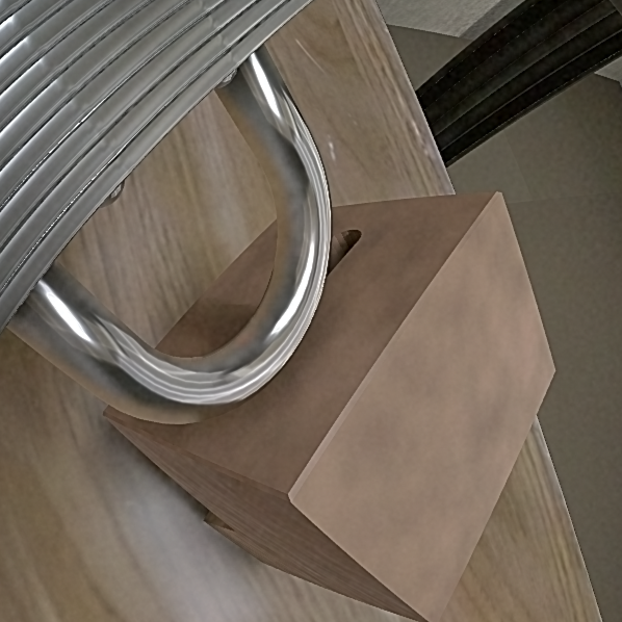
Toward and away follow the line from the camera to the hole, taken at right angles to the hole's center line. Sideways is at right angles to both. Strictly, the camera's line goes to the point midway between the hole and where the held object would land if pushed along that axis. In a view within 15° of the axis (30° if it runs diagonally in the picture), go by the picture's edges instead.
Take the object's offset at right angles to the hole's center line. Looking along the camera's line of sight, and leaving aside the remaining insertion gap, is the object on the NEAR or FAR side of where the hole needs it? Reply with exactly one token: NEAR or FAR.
NEAR

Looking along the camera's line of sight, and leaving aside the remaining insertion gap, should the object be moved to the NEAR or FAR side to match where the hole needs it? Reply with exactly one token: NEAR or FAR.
FAR

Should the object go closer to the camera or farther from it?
Farther

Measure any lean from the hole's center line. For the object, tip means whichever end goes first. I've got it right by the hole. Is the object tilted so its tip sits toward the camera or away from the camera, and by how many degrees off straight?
Tip away from the camera, 13°

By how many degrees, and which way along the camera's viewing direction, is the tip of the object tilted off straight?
13° away from the camera
